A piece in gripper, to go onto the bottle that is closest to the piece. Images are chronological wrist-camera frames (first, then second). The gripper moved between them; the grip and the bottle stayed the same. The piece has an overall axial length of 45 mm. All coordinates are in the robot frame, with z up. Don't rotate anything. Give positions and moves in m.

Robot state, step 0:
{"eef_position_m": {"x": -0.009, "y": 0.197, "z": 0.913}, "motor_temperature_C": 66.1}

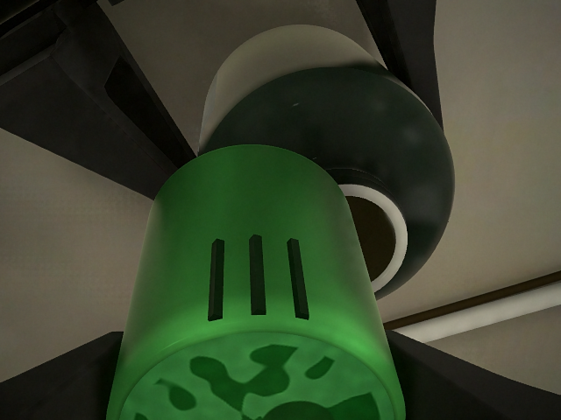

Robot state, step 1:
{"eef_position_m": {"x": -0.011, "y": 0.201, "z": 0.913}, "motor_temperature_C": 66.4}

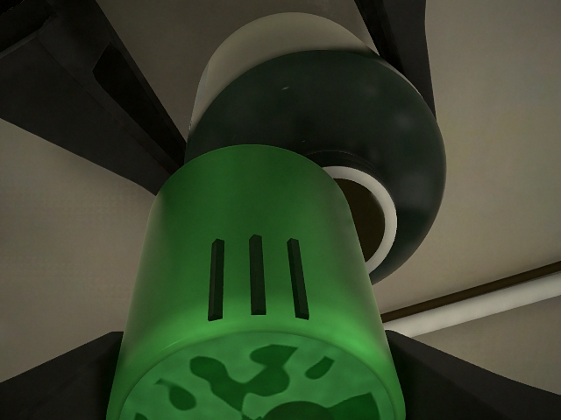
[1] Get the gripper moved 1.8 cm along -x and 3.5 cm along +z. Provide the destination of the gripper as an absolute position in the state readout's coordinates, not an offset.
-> {"x": -0.029, "y": 0.201, "z": 0.948}
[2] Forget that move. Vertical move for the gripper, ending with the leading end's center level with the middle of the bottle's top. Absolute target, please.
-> {"x": -0.011, "y": 0.201, "z": 0.906}
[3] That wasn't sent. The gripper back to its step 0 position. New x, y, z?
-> {"x": -0.009, "y": 0.197, "z": 0.913}
